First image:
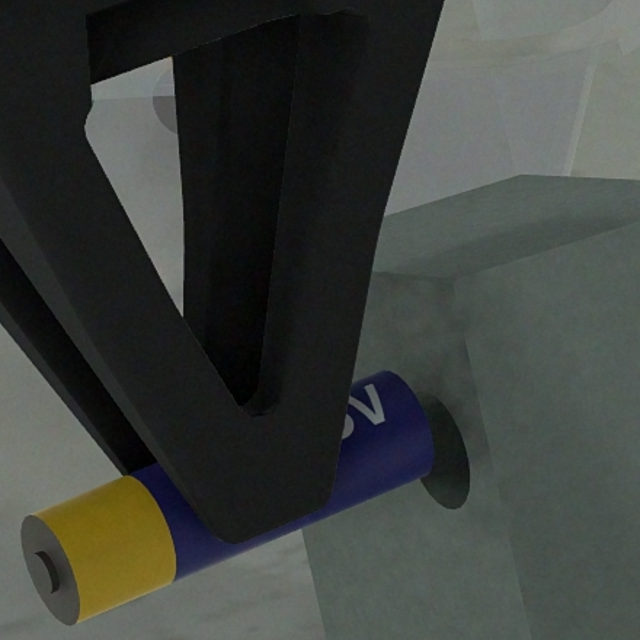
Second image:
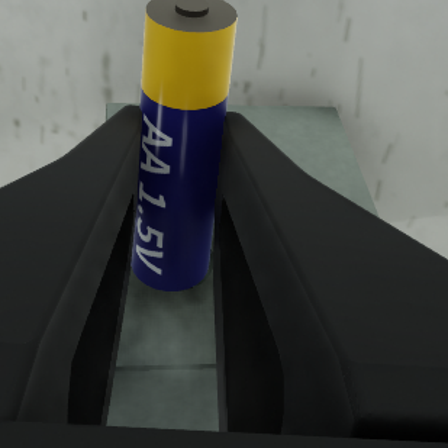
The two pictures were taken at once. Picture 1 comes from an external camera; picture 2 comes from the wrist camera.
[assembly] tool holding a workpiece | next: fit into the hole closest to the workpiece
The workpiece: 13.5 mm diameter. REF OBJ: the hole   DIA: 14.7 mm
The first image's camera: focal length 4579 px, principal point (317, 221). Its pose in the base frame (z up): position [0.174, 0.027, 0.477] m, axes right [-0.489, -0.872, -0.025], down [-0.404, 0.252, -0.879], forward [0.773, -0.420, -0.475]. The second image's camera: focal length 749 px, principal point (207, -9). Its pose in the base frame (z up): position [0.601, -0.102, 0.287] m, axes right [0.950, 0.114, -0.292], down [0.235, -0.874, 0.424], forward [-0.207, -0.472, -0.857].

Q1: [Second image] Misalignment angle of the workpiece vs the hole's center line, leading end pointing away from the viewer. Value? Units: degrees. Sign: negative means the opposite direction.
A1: -4
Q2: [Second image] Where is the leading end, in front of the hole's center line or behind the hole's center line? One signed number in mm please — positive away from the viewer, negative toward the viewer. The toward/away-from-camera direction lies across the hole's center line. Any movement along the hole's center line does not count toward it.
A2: -4.8
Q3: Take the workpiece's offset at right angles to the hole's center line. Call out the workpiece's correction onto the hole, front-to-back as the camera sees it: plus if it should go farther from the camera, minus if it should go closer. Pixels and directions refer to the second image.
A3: +4.8 mm
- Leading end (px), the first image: (404, 422)
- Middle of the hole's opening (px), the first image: (437, 450)
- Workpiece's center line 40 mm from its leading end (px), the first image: (113, 543)
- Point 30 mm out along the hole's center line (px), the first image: (218, 523)
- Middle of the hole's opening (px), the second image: (173, 257)
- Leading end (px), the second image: (169, 262)
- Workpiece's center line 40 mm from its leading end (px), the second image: (187, 61)
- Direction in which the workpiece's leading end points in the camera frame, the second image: [-0.09, 0.91, 0.40]
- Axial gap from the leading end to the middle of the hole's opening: 4.1 mm
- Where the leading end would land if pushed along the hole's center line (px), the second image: (168, 279)
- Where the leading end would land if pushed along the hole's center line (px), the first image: (433, 413)
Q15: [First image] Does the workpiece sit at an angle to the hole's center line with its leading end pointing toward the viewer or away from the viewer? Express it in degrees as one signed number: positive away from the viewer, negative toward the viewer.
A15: -1
